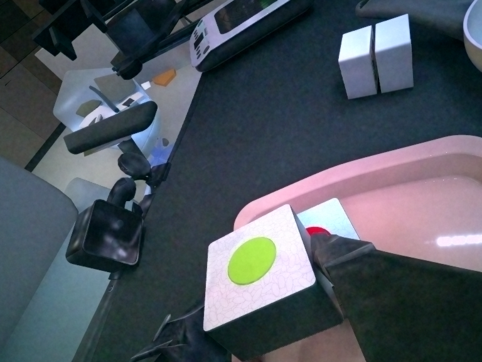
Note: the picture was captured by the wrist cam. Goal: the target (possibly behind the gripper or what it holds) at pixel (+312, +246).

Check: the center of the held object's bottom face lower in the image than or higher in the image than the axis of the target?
Lower

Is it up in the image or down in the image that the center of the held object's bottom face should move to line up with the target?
Up

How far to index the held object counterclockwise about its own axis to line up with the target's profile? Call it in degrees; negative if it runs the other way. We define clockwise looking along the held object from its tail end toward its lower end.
-2

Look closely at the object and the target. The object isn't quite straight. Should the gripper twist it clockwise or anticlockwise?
clockwise

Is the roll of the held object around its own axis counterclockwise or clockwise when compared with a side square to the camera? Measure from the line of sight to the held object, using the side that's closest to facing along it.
Clockwise

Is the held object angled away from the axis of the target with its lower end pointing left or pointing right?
Right

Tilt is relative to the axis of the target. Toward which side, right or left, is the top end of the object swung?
left

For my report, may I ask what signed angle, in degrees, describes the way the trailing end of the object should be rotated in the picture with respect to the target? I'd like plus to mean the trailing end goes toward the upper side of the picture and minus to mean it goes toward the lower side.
-14°

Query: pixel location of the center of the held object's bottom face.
(280, 294)

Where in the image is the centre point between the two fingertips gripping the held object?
(264, 271)

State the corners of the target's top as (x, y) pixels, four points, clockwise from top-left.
(263, 228), (336, 195), (377, 270), (283, 304)

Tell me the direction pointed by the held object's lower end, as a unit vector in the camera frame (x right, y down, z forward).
[0.53, 0.72, 0.45]

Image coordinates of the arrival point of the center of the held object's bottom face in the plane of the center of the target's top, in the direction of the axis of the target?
(289, 301)
